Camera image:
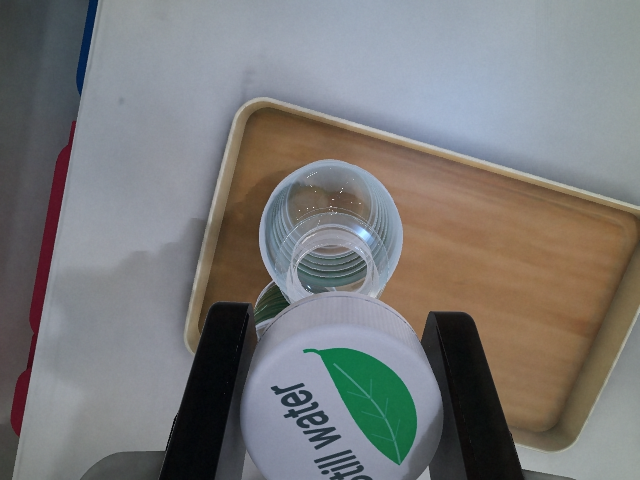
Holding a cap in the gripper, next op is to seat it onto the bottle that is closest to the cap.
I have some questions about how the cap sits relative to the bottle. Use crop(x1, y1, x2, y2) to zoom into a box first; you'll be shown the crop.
crop(210, 180, 510, 480)
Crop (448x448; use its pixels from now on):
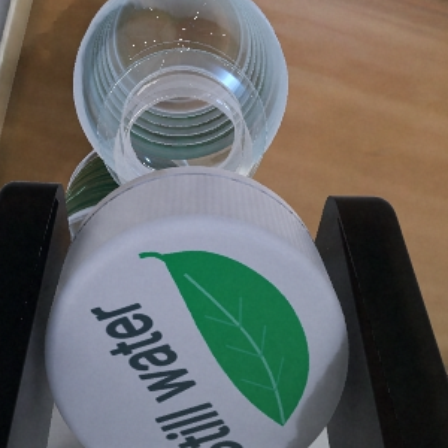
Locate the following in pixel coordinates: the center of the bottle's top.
(183, 156)
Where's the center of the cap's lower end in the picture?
(192, 290)
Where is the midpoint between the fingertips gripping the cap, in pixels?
(193, 234)
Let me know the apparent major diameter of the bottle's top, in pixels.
141 px
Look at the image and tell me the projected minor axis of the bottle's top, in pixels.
134 px
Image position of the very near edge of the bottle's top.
(179, 87)
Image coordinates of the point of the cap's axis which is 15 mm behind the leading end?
(196, 361)
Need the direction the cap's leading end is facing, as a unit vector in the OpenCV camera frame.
[0.02, -0.18, 0.98]
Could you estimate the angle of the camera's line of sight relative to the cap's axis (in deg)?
28.0°
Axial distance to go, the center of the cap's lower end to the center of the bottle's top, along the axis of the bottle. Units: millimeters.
36.8 mm
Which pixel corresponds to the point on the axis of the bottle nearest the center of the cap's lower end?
(186, 246)
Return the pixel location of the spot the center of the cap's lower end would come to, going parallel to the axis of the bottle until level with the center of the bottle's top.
(186, 187)
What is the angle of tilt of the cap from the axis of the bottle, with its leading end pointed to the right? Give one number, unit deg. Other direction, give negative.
-0.1
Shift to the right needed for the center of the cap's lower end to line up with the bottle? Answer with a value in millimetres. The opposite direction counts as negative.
-0.4
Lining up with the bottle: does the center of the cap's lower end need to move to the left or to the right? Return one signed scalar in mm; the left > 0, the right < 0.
0.4
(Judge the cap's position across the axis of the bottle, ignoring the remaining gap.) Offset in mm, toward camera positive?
-5.9 mm
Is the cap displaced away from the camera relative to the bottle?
Yes
